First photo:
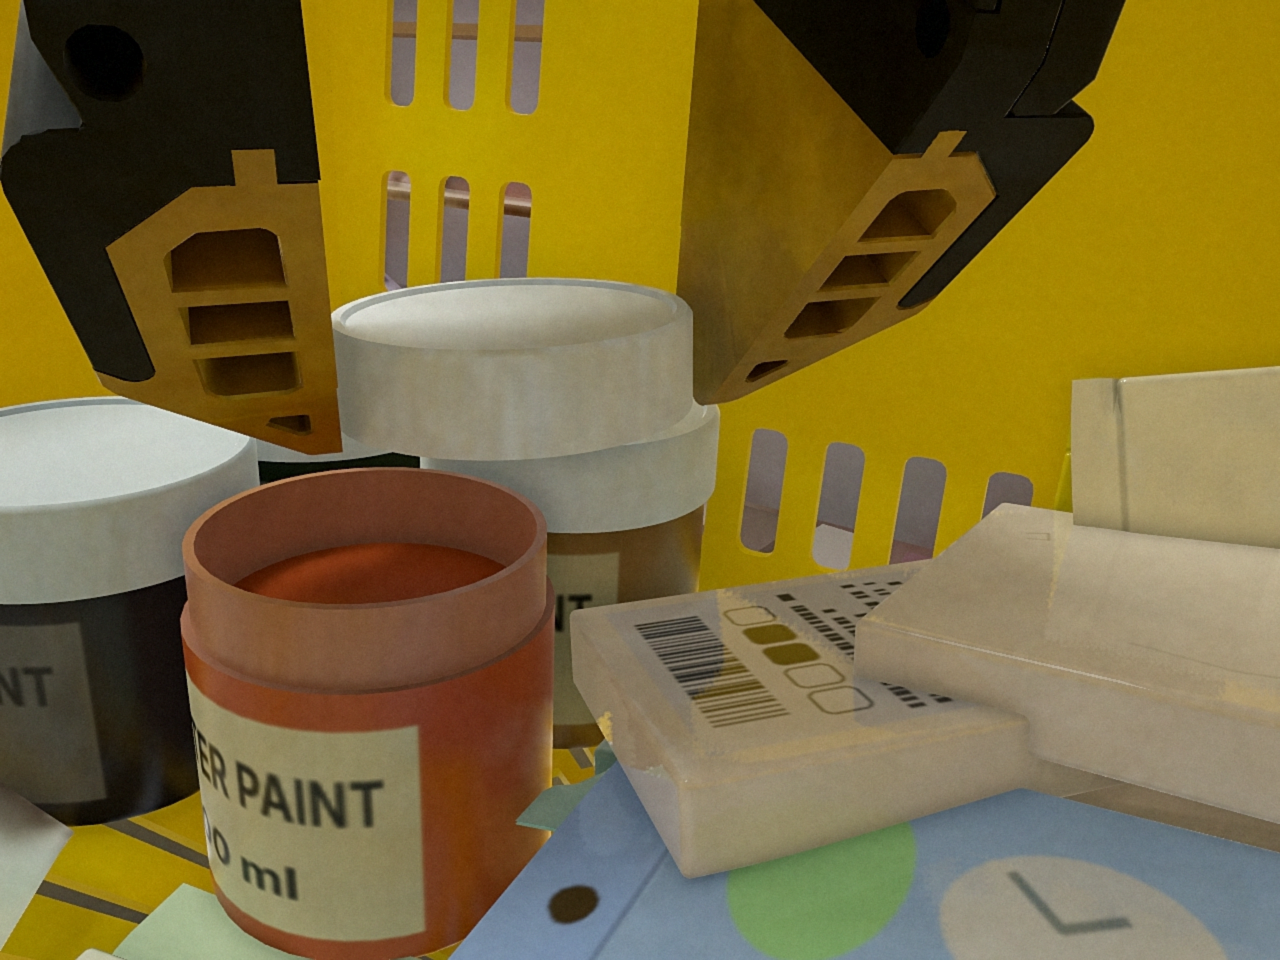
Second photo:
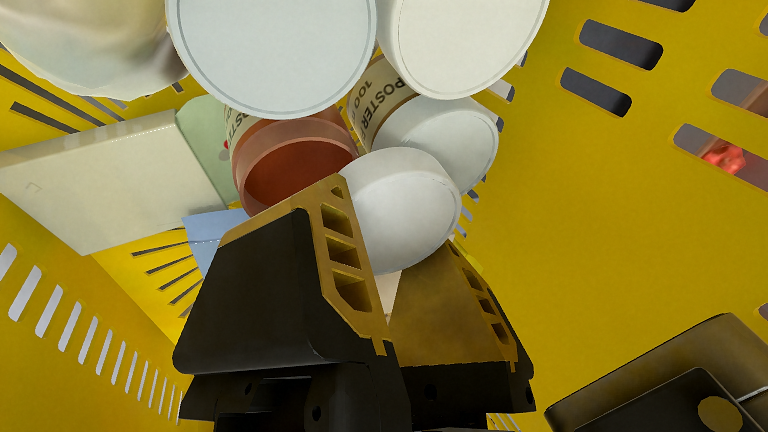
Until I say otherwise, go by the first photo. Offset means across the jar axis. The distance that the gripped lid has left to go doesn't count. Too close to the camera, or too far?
Too far.

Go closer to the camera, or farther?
Closer.

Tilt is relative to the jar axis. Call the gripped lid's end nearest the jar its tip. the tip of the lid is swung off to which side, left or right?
right

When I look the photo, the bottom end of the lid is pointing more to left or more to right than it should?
right

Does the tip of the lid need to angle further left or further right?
Further left

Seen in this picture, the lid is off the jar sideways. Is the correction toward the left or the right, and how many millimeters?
Toward the left, 21 mm
